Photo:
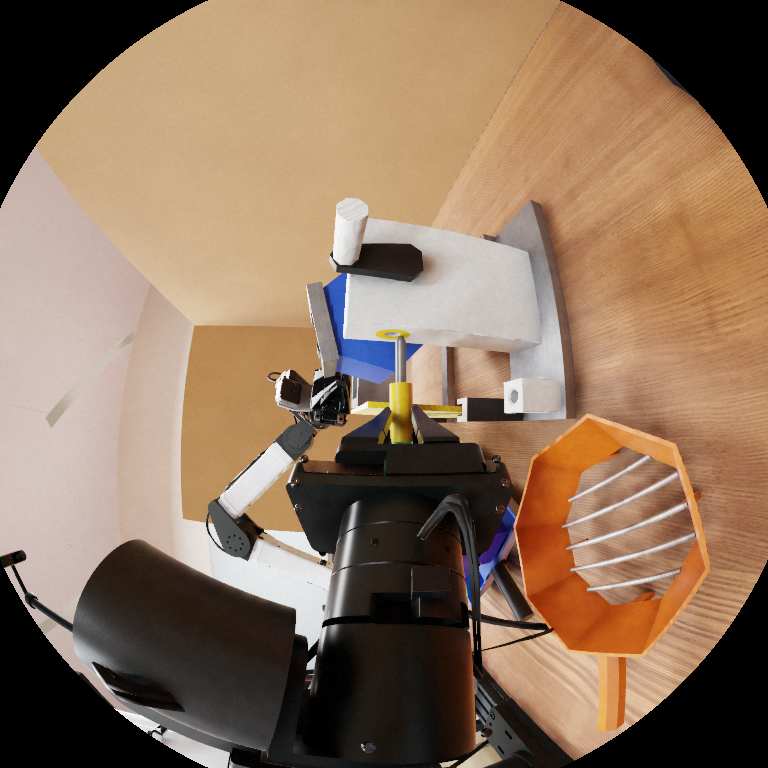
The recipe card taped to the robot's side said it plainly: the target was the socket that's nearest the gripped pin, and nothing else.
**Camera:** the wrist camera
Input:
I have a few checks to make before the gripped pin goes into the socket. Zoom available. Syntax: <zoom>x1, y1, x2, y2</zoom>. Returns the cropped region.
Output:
<zoom>350, 280, 450, 380</zoom>
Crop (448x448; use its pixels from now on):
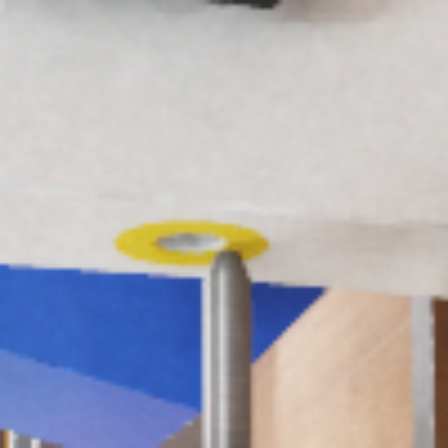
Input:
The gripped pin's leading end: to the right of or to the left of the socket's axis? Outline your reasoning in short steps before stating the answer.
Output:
Leading end at (227, 252), socket at (190, 244)
Gap along the axis ≈ 0.8 mm
Pushed straight in, it lands at (227, 248)
Its miss has a component of 36.6 px right
Scale that way ≈ 5.96 px/mm
Offset = 36.6 / 5.96 = 6.1 mm
Answer: Right
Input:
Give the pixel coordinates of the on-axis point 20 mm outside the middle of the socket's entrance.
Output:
(189, 361)
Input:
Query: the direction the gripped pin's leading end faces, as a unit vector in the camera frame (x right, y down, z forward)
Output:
[0.01, -0.99, 0.15]
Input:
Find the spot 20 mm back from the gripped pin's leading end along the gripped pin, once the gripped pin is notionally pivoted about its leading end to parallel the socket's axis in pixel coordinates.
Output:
(226, 368)
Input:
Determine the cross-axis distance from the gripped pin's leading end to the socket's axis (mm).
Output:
6.4 mm
